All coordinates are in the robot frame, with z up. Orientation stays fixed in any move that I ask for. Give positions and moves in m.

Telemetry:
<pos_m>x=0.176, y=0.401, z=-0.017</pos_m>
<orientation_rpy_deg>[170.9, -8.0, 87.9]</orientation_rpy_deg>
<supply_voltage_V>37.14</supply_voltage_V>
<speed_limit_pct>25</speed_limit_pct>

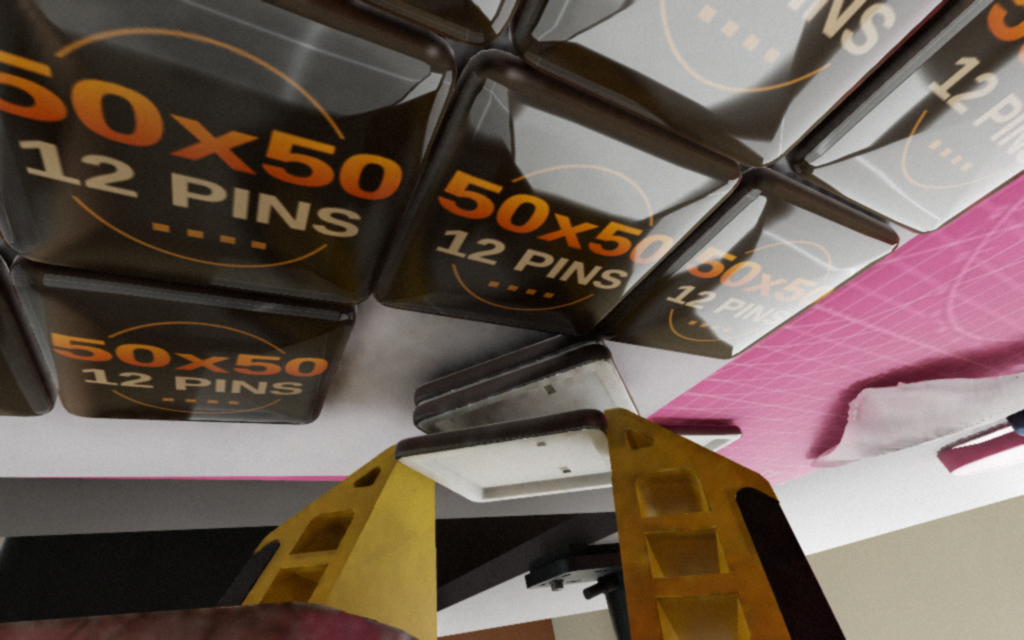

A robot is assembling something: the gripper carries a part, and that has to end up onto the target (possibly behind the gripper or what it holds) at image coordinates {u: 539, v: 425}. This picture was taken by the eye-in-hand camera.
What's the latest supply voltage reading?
37.14 V
